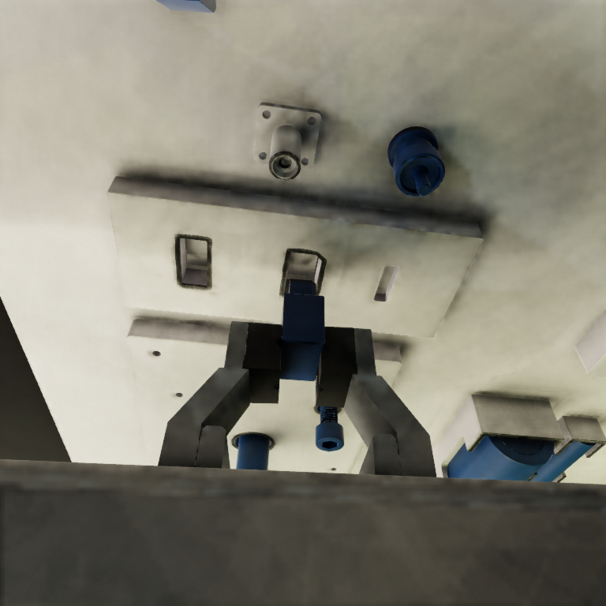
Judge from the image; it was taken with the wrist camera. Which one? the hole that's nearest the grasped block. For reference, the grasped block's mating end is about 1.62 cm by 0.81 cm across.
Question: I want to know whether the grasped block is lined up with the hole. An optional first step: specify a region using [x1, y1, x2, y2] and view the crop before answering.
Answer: [190, 180, 420, 410]
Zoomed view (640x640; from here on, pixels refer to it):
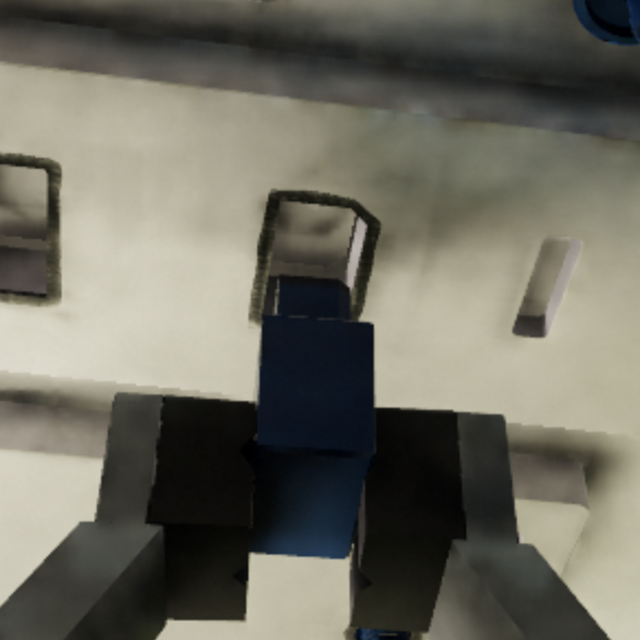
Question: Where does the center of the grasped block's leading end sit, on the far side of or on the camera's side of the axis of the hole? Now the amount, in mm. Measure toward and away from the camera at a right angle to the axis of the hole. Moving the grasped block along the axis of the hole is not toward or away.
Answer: camera's side, 2.6 mm
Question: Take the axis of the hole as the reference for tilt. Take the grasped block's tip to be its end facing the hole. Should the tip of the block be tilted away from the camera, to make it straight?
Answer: Yes
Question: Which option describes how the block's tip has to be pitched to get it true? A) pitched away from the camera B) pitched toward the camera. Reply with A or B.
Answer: A
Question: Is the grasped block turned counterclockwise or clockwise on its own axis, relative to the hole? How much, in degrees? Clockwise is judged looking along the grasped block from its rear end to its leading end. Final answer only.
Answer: counterclockwise, 2 degrees
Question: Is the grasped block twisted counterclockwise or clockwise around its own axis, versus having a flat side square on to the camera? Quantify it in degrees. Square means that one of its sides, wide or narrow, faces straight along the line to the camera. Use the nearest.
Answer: clockwise, 5 degrees
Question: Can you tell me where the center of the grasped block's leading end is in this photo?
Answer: (308, 323)
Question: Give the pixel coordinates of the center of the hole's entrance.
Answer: (313, 268)
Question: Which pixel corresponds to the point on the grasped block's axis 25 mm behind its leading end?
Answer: (303, 511)
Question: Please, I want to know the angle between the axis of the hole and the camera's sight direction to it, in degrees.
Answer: 42 degrees
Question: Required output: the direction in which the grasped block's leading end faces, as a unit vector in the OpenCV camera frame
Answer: [0.02, -0.78, 0.62]
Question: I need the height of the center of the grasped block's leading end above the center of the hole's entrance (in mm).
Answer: 12.3 mm
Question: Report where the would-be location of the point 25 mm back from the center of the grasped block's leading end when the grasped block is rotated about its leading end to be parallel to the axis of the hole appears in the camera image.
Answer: (305, 496)
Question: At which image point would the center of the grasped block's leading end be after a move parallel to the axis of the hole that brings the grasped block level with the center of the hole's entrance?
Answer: (309, 251)
